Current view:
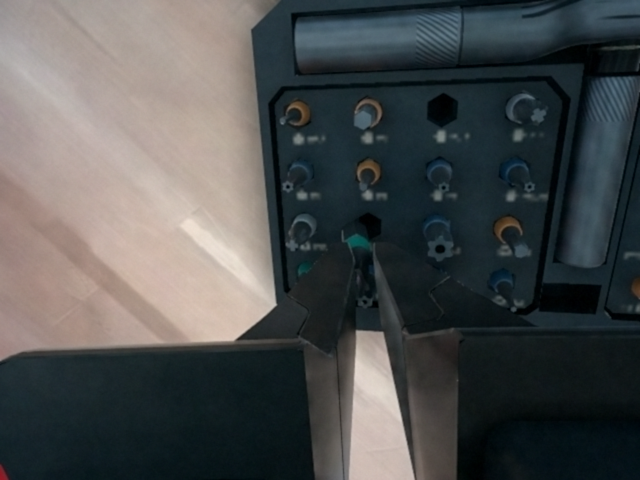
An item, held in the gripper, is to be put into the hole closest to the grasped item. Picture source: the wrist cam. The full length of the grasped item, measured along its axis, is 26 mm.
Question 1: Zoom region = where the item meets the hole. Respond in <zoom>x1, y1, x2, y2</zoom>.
<zoom>310, 180, 430, 300</zoom>
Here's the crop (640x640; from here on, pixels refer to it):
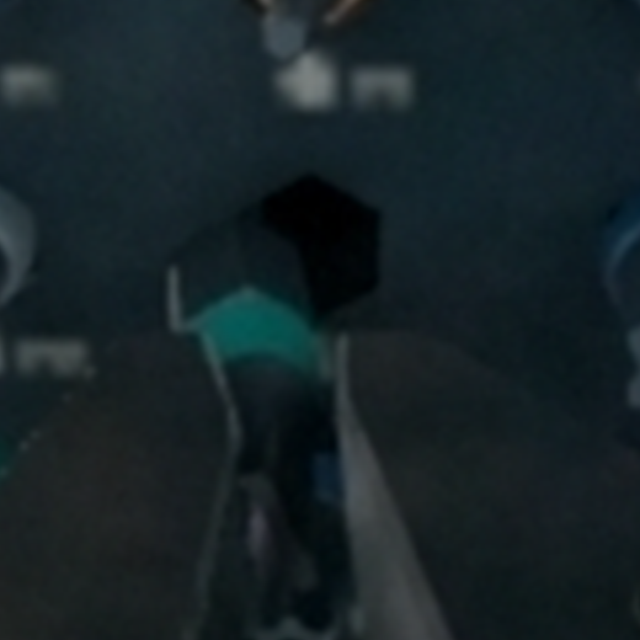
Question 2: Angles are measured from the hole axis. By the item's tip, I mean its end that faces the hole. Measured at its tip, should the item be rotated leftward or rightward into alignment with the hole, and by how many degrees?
Rightward, 11.3°
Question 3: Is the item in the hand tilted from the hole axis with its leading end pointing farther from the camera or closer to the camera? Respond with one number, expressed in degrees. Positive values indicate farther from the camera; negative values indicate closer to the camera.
-1.4
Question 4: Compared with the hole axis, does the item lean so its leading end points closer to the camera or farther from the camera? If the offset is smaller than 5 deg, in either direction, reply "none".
none
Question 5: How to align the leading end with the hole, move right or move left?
Right
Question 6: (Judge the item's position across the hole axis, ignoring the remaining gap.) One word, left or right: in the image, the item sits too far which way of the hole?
left
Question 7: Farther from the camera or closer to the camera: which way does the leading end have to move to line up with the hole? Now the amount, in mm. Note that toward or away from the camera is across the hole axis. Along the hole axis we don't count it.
2.0 mm closer
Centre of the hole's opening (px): (310, 248)
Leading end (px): (232, 274)
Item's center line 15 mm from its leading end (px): (258, 411)
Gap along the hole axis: 1.3 mm
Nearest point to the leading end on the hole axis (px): (308, 256)
